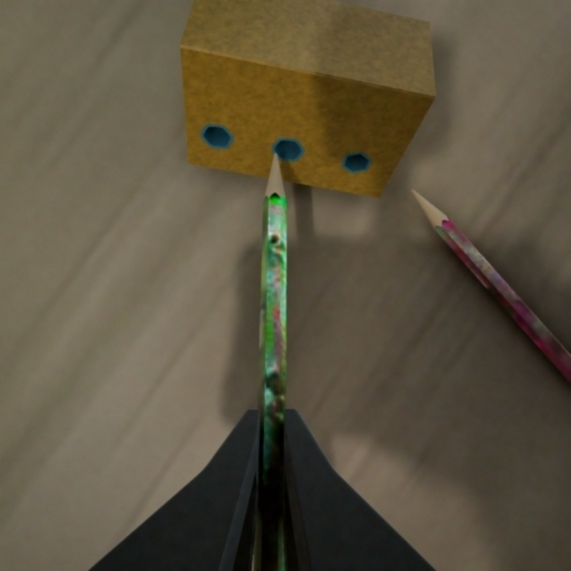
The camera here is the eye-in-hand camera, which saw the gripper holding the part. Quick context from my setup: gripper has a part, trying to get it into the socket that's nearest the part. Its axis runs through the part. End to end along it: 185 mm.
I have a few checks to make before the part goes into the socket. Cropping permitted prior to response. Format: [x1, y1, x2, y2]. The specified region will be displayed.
[220, 90, 370, 240]
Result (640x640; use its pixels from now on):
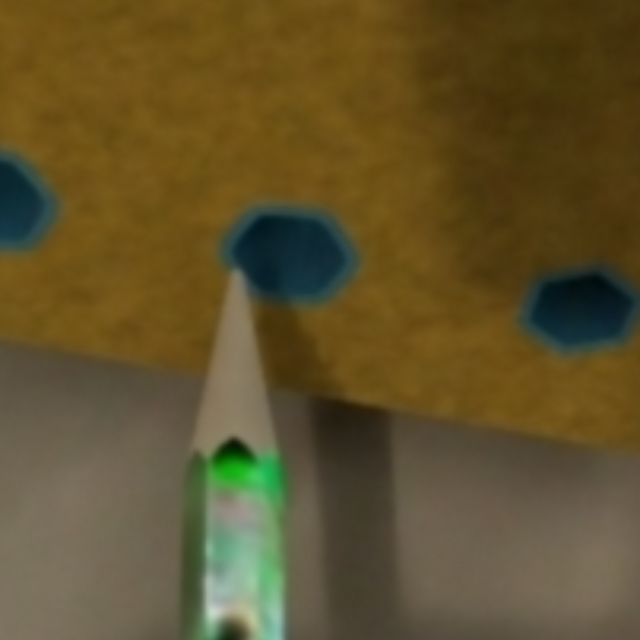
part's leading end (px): (236, 273)
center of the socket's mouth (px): (289, 256)
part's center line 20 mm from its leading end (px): (233, 486)
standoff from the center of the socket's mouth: 6.4 mm
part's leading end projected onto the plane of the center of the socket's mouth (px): (245, 214)
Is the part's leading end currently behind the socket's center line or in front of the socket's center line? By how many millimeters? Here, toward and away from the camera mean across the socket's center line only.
3.9 mm in front
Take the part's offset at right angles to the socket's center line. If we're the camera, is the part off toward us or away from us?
toward us
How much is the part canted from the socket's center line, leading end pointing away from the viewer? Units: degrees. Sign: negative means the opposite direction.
-3
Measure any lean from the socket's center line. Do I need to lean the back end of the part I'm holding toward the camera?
Yes.
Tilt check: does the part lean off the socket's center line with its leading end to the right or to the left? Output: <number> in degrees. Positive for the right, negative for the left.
-6
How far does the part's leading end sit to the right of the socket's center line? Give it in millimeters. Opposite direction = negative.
-4.0
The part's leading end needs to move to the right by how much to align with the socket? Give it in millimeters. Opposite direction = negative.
4.0
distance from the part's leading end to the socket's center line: 5.6 mm
